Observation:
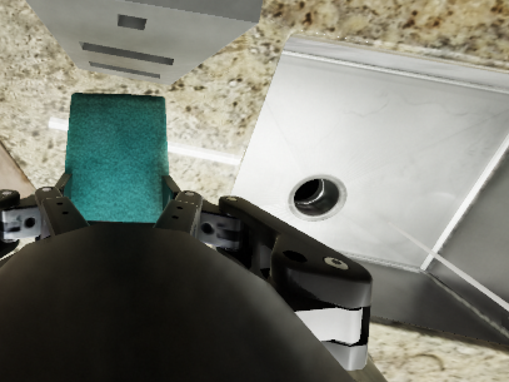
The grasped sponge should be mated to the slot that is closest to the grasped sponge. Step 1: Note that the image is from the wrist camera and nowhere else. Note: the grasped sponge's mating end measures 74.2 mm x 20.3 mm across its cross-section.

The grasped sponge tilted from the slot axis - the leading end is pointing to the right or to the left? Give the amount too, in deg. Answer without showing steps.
left, 9 deg
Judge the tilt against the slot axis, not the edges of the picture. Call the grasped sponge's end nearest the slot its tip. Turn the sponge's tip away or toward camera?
toward
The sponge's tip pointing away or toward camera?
away
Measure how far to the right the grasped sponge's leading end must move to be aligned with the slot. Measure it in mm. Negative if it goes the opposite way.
0
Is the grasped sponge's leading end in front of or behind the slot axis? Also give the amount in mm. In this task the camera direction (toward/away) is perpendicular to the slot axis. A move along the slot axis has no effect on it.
Unclear from this view: somewhere between 9 mm in front and 6 mm behind. I'd look again from closer, or from another side.
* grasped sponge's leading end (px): [119, 97]
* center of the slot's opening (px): [127, 54]
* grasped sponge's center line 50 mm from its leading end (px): [118, 162]
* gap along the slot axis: 34 mm
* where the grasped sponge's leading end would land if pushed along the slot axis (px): [127, 54]
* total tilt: 17 deg
